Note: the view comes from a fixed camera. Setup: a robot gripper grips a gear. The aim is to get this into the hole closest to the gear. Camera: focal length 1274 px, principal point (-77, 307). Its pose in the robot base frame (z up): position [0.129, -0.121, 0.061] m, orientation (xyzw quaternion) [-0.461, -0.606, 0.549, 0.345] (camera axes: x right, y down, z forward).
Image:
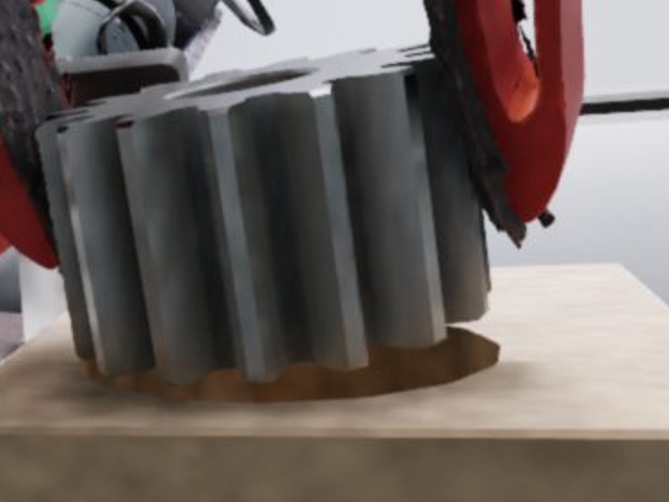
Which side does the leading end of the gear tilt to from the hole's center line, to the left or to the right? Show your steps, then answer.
Leading end at (275, 321)
20 mm back along its center line: (248, 134)
If it were straight, that would be at (266, 131)
The difference has a component of 18.9 px to the left
At about 10.07 px/mm, that's 18.9 / 10.07 = 1.9 mm
Its tail end leans asin(1.9 / 20) = 5° that way, so its leading end points to the right
So: right

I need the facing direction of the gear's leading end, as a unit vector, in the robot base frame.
[-0.09, 0.09, -0.99]

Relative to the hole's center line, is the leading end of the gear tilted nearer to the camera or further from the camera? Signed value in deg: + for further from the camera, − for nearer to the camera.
5

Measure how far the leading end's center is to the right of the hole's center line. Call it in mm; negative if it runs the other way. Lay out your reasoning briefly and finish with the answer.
Leading end at (275, 321), hole at (279, 352)
Gap along the axis ≈ 3.9 mm
Pushed straight in, it lands at (277, 356)
Its miss has a component of 3.0 px to the left
Scale that way ≈ 9.69 px/mm
Offset = 3.0 / 9.69 = 0.3 mm
So: -0.3
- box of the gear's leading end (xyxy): [77, 268, 491, 387]
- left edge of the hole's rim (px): (77, 358)
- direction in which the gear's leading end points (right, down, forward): [0.20, 0.96, 0.21]
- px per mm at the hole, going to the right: 9.6
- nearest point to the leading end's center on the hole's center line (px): (278, 317)
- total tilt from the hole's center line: 7°
